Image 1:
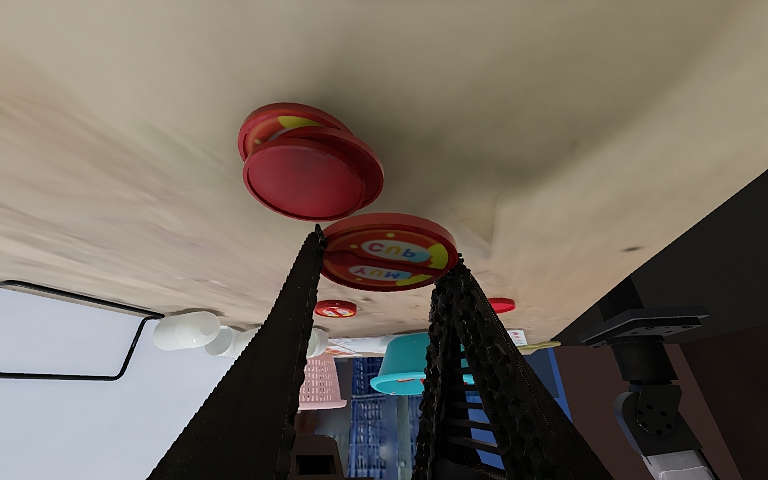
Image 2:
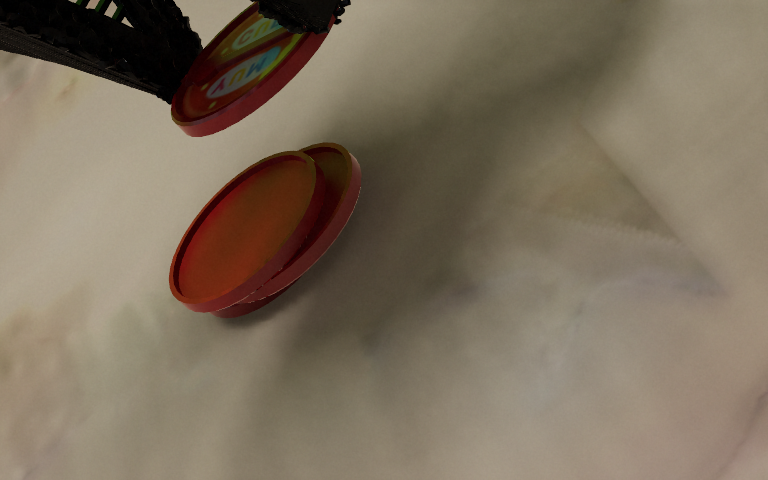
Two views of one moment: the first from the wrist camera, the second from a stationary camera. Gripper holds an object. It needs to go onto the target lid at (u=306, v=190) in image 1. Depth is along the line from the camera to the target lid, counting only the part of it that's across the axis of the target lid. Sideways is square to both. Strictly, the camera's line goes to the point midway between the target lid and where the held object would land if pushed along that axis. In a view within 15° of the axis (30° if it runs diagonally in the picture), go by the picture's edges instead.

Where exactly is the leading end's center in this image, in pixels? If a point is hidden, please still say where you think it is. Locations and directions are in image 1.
(384, 255)
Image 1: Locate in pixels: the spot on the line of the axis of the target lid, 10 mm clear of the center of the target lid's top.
(302, 210)
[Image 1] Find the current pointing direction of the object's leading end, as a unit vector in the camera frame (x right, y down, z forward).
[0.00, -0.85, 0.53]
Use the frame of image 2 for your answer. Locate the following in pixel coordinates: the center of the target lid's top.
(241, 225)
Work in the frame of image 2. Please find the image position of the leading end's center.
(258, 60)
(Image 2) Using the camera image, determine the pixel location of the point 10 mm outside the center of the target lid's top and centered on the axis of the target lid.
(214, 201)
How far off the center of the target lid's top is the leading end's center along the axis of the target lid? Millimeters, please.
32 mm
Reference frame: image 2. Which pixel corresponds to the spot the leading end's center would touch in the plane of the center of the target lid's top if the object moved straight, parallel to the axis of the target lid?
(343, 146)
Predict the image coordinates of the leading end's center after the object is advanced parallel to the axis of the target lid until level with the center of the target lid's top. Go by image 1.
(385, 183)
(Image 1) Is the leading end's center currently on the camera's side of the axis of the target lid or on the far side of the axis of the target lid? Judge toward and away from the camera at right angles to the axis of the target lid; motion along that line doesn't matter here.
camera's side
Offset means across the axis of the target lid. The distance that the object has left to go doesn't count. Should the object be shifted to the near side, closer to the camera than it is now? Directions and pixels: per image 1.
No
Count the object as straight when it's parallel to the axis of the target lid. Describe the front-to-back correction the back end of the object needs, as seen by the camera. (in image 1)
Leaning away from the camera
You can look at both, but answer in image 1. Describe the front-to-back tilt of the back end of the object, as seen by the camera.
Leaning toward the camera
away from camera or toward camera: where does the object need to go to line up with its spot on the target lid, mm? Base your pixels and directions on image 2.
away from camera, 11 mm
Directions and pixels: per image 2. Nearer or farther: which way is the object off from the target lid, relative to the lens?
Nearer
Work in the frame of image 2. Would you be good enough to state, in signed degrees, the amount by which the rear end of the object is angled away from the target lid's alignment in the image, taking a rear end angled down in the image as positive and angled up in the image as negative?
-1.8°
